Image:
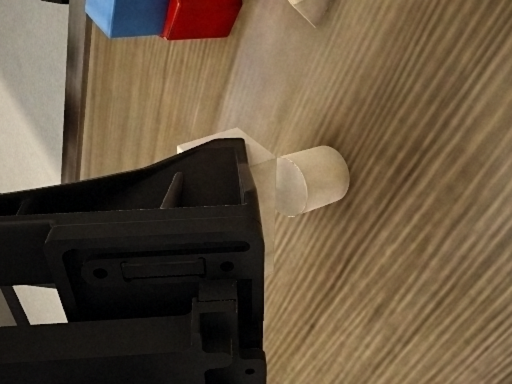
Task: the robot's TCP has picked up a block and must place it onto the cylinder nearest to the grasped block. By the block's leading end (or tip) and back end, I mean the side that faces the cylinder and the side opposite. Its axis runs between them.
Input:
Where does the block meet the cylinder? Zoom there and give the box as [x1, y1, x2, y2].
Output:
[190, 90, 410, 310]
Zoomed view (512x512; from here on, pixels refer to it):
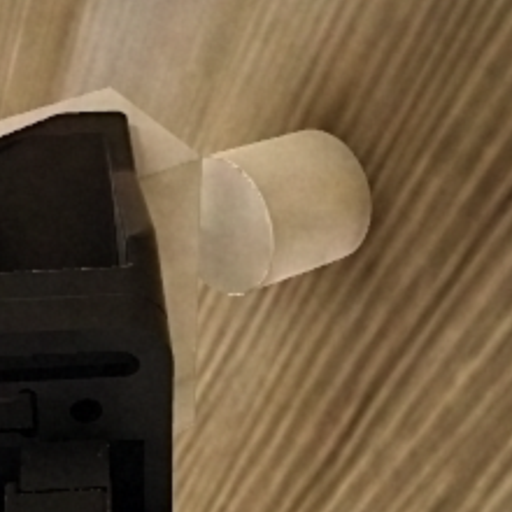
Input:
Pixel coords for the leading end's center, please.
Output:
(154, 262)
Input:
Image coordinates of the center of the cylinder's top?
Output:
(219, 226)
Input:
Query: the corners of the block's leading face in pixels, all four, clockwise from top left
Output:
(110, 85), (203, 155), (195, 426), (116, 343)
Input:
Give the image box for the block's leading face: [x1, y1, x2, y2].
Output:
[110, 85, 203, 426]
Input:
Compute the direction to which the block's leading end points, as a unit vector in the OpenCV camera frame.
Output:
[0.84, -0.32, 0.44]
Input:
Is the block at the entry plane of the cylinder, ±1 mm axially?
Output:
no
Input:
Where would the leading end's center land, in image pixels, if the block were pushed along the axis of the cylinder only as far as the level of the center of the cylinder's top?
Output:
(230, 236)
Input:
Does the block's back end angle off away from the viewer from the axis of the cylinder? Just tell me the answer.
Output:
yes
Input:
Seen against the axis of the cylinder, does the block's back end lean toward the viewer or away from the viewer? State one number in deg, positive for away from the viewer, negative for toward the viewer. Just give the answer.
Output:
12
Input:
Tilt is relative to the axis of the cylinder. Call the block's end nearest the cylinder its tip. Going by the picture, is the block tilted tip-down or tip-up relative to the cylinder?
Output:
tip-up
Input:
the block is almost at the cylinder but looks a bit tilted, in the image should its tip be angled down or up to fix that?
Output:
its tip should be angled down.
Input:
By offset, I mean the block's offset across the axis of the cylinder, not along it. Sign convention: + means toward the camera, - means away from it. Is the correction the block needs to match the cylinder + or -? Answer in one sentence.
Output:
The correction is -.
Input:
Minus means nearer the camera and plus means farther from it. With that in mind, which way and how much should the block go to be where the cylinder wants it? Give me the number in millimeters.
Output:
+2 mm
